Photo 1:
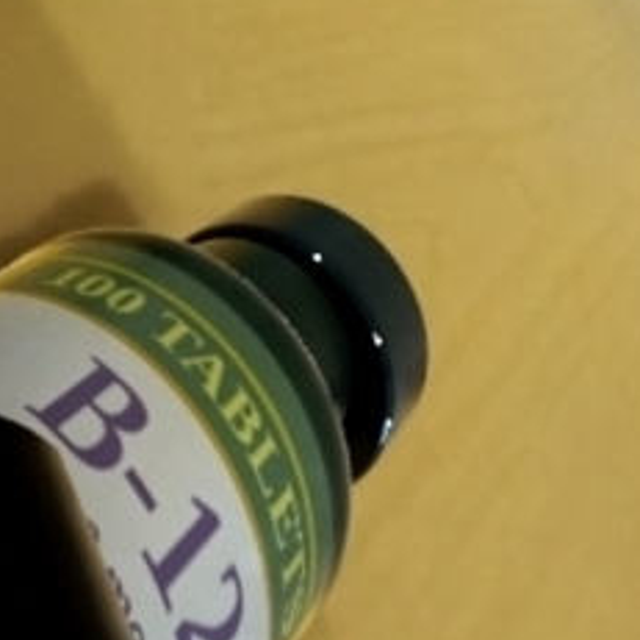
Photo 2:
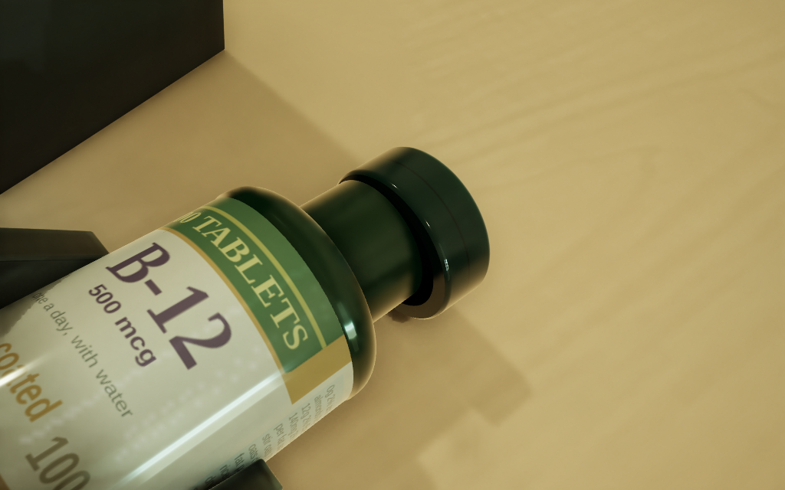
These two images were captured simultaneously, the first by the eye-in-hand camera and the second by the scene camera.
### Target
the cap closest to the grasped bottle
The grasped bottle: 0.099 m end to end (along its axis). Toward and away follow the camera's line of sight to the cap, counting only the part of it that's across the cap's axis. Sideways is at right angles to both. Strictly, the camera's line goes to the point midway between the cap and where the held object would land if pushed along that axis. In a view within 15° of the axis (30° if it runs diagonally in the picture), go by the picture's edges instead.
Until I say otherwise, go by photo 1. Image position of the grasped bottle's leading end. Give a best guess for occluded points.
[247, 348]
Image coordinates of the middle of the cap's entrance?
[255, 366]
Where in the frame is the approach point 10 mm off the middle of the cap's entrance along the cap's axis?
[218, 401]
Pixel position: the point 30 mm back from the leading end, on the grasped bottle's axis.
[119, 466]
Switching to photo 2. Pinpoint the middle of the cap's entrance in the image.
[385, 248]
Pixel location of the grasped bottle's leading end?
[374, 240]
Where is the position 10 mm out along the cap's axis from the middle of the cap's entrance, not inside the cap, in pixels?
[353, 269]
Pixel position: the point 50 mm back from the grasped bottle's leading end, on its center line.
[187, 359]
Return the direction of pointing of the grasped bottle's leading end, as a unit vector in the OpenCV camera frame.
[0.72, -0.47, 0.51]
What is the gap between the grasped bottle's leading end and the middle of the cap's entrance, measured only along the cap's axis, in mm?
1 mm
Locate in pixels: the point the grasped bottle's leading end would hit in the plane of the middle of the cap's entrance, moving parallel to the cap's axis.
[378, 238]
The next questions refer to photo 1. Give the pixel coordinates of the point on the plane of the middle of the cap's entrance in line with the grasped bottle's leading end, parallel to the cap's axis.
[251, 344]
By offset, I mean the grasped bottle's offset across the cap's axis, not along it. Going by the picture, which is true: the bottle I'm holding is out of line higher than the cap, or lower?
higher
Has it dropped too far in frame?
No
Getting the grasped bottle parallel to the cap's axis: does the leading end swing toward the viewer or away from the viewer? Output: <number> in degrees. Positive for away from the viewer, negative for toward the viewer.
-1
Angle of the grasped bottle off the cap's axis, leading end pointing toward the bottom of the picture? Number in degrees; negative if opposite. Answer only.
-1
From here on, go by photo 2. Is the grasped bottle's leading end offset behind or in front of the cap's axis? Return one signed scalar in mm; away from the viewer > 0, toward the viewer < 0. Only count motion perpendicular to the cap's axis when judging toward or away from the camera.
0
